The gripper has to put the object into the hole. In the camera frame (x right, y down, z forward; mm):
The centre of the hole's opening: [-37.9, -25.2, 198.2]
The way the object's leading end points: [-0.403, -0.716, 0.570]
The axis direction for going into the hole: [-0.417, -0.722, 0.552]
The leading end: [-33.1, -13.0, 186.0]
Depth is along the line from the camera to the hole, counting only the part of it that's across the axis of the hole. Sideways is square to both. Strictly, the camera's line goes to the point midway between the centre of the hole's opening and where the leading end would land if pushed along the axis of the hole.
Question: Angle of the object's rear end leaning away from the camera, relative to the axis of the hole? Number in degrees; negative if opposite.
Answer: -1
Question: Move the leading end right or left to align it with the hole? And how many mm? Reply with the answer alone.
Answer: Right, 2 mm
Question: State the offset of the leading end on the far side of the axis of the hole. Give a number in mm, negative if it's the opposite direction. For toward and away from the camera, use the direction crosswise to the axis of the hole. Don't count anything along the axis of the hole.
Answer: -3
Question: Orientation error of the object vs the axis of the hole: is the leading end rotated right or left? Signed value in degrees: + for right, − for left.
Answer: 1
